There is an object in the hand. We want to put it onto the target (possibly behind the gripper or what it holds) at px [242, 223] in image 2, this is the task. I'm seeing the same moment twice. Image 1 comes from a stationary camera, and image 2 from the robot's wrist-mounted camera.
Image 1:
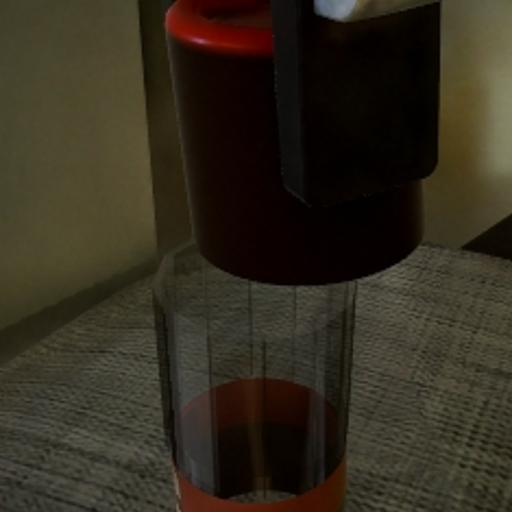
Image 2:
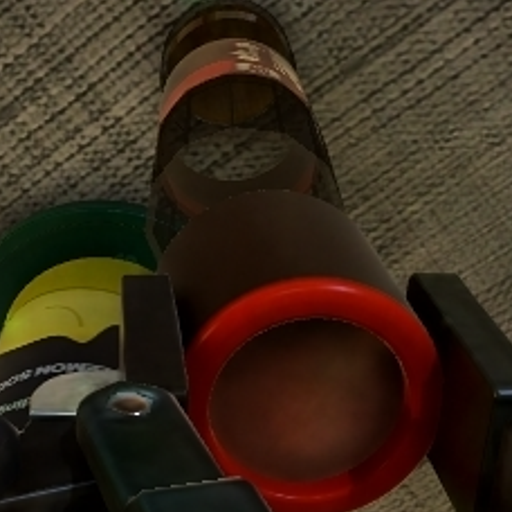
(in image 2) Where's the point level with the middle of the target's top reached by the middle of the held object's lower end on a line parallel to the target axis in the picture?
(264, 288)
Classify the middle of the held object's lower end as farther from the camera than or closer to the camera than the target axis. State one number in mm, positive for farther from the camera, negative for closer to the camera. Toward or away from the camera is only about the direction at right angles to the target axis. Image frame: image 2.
+12
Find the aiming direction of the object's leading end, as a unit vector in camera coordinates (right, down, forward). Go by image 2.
[0.01, -0.39, 0.92]
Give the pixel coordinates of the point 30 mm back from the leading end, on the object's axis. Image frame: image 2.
(294, 388)
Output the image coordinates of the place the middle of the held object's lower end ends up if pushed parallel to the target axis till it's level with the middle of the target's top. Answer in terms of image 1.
(309, 247)
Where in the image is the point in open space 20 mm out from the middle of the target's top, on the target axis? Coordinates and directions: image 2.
(246, 273)
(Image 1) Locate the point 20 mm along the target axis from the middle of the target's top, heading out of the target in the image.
(255, 168)
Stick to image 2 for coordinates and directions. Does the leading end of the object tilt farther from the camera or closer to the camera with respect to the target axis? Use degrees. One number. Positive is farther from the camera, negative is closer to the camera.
0
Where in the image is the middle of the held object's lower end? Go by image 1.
(309, 227)
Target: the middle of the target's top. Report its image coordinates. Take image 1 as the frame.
(256, 278)
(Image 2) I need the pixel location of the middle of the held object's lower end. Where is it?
(265, 299)
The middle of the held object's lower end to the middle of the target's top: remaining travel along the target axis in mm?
4 mm
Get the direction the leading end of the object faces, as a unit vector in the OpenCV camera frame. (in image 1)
[0.03, 0.86, 0.50]
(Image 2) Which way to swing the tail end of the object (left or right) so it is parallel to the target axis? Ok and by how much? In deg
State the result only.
left, 5 degrees
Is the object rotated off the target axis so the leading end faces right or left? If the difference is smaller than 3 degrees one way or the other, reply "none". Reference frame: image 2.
left
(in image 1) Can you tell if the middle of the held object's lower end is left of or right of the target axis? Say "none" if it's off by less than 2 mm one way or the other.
right
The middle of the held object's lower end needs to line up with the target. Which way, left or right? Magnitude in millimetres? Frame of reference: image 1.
left, 9 mm
